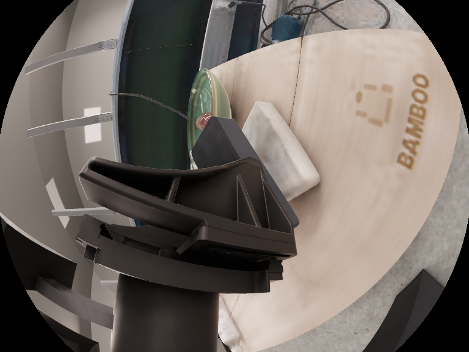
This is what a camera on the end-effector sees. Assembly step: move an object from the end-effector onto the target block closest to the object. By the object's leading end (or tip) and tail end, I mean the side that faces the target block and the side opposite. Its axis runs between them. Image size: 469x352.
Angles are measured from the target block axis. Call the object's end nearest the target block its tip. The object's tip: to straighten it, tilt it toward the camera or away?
Toward, by 15.9°.
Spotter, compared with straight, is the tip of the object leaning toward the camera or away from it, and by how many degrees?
Away from the camera, 15.9°
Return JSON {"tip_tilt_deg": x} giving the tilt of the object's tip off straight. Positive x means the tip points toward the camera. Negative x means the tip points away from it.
{"tip_tilt_deg": -15.9}
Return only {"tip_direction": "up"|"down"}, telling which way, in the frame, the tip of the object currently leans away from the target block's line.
{"tip_direction": "up"}
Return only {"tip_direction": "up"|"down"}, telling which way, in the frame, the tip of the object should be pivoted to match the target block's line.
{"tip_direction": "down"}
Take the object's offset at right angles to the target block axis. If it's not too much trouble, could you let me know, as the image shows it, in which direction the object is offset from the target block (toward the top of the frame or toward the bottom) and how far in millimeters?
Toward the bottom of the frame, 24 mm
